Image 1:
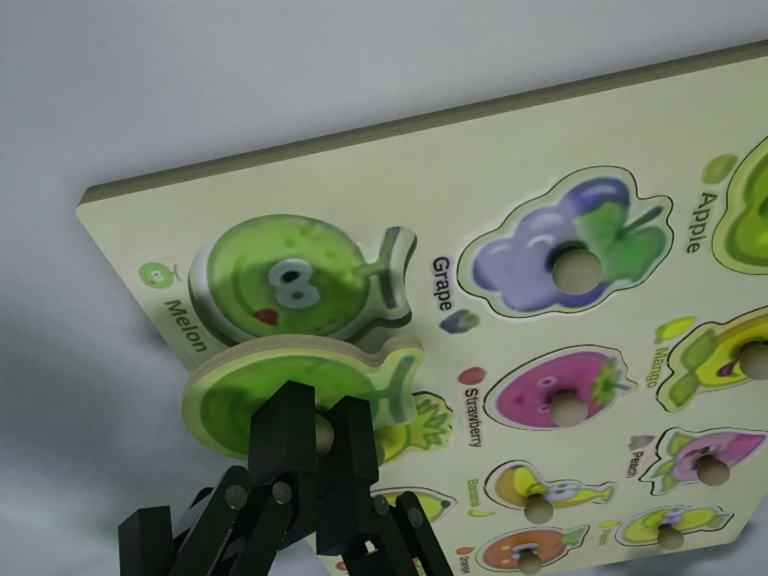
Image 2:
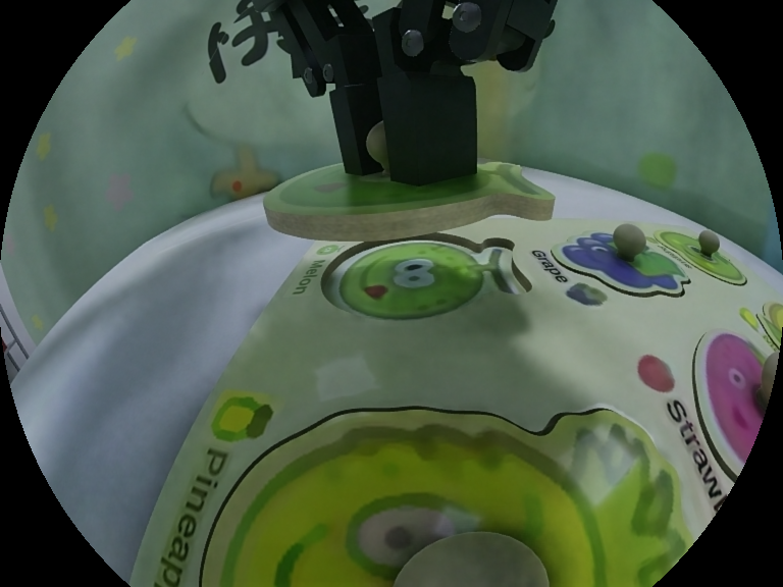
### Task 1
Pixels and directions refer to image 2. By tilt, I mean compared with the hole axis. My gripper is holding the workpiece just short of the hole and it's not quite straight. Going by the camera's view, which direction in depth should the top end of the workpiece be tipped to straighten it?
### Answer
Away from the camera

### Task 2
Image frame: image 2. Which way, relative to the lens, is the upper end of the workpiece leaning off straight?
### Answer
Toward the lens

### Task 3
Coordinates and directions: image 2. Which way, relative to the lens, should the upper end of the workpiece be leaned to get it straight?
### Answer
Away from the lens

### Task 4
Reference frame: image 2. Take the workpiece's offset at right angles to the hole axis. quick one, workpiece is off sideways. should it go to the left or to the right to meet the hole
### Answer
to the right

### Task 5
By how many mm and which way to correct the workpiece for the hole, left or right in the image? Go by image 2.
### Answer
2.8 mm right

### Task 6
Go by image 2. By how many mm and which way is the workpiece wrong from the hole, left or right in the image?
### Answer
2.8 mm left

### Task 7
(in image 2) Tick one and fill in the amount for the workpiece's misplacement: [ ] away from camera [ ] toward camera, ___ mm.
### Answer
Toward camera, 12.1 mm

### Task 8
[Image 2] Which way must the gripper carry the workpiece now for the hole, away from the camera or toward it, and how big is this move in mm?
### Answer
Away from the camera, 12.1 mm.

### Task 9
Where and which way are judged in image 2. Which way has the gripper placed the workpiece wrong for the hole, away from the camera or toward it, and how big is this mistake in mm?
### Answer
Toward the camera, 12.1 mm.

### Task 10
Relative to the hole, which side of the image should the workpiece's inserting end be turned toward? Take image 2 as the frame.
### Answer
Right

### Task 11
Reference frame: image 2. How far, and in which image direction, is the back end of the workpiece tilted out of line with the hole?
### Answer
3° to the right
